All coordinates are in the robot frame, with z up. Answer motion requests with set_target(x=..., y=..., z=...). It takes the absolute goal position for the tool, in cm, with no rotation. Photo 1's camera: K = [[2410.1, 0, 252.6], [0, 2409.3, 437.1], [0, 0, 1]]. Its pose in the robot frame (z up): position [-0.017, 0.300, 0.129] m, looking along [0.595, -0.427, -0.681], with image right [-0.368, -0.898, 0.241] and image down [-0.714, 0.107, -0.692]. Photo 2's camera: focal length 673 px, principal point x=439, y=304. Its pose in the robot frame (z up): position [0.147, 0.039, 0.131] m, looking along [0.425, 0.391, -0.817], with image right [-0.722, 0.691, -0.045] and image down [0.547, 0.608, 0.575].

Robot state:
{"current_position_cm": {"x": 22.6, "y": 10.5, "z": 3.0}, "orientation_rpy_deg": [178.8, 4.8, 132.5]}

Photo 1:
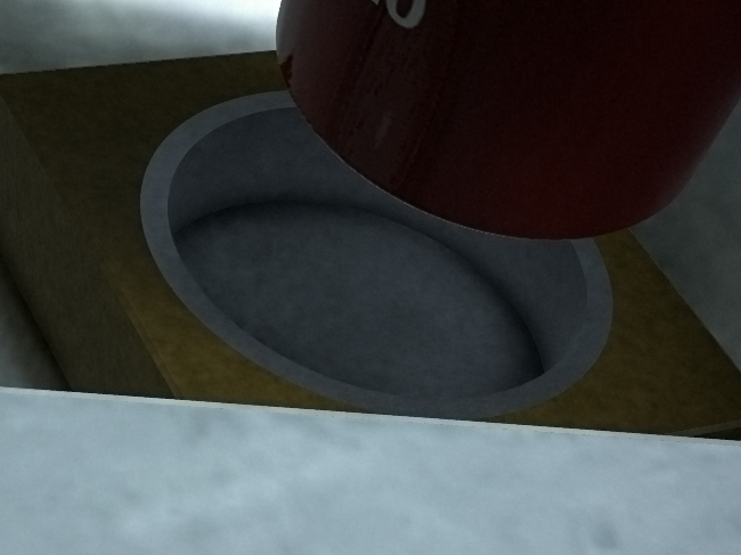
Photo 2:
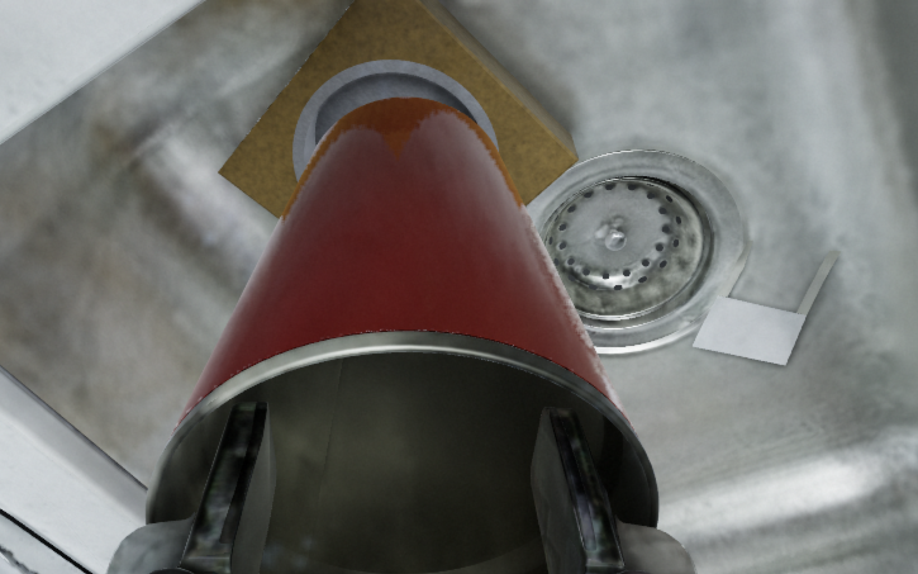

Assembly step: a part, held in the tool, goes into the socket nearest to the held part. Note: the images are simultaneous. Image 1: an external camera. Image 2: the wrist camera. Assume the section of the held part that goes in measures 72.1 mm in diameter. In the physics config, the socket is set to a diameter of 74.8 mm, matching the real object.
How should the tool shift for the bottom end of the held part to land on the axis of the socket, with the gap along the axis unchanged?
set_target(x=23.8, y=10.5, z=3.0)
